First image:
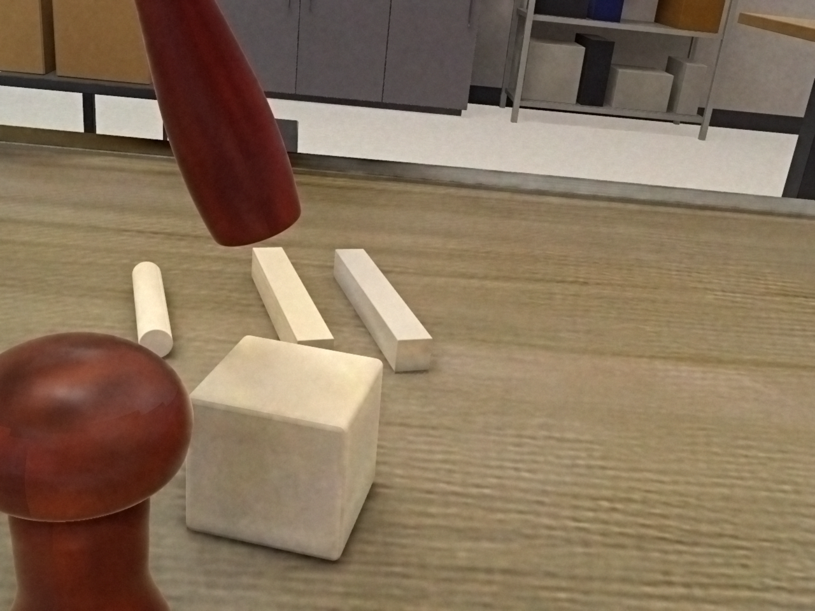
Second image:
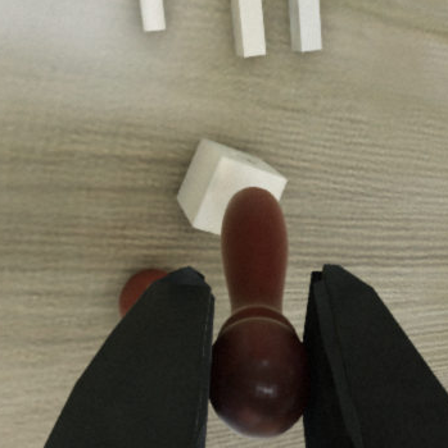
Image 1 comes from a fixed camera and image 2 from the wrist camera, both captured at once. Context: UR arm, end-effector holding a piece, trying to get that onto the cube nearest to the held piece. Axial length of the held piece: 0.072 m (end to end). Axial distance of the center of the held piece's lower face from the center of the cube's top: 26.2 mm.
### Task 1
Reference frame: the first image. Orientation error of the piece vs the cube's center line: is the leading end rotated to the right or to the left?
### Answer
right

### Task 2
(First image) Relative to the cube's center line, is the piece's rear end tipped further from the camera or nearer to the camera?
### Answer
nearer

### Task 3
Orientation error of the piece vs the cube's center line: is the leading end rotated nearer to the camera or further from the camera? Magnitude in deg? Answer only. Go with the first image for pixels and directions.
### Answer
further, 3°

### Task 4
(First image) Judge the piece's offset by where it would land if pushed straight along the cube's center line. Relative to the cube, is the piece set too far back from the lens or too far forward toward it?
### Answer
Too far back from the lens, 8.3 mm.

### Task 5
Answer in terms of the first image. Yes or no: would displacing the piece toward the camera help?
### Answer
Yes
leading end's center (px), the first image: (258, 227)
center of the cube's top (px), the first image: (291, 375)
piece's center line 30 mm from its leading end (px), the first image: (198, 68)
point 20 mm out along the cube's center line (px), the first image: (296, 276)
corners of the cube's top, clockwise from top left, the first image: (244, 331), (384, 357), (346, 427), (183, 395)
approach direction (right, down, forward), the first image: [-0.10, 0.91, 0.39]
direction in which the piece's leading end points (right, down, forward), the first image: [0.26, 0.85, 0.46]
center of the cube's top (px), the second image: (242, 203)
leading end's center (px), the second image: (253, 211)
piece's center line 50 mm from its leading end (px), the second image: (256, 319)
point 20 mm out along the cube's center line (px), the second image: (263, 226)
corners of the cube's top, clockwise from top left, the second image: (223, 156), (289, 179), (260, 247), (192, 228)
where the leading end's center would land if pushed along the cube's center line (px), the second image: (226, 182)
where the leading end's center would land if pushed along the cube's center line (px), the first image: (254, 354)
